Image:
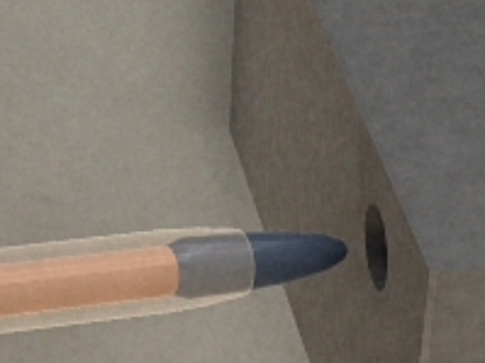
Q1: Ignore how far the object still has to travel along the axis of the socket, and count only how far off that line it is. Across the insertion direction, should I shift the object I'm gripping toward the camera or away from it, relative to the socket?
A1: I should shift it toward the camera.
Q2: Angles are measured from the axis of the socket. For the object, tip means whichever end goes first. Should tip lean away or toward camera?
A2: toward
